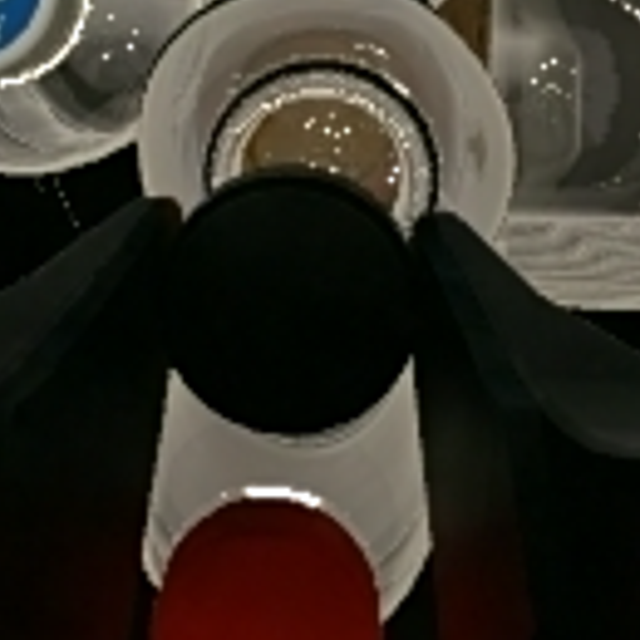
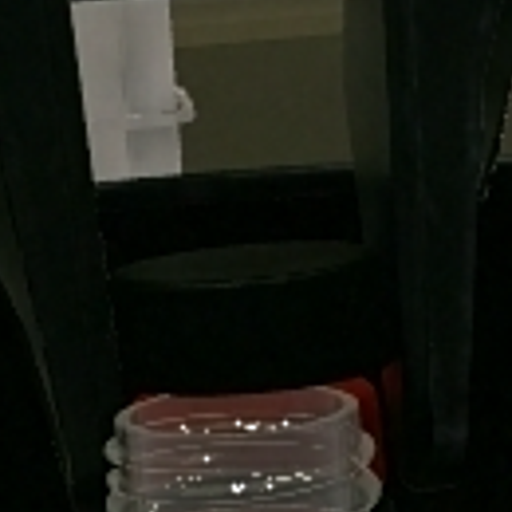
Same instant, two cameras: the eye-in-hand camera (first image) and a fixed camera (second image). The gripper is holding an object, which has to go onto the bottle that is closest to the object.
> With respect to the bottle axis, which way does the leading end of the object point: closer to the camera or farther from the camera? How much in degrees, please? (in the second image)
closer, 1°
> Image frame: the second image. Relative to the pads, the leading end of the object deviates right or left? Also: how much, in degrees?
0°
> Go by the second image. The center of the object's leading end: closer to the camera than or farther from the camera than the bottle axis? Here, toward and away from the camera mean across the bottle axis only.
farther
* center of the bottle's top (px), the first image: [318, 186]
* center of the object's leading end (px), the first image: [290, 287]
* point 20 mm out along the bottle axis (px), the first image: [316, 205]
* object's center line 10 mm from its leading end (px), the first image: [287, 306]
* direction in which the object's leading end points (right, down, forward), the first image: [0.07, -0.09, 0.99]
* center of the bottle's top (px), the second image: [235, 408]
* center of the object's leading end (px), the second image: [254, 368]
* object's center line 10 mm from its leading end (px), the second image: [246, 275]
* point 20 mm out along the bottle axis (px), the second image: [219, 214]
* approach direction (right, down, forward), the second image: [0.10, 0.98, 0.16]
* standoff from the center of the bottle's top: 0.15 cm
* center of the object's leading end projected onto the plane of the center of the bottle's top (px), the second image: [255, 382]
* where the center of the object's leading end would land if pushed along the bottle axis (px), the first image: [290, 285]
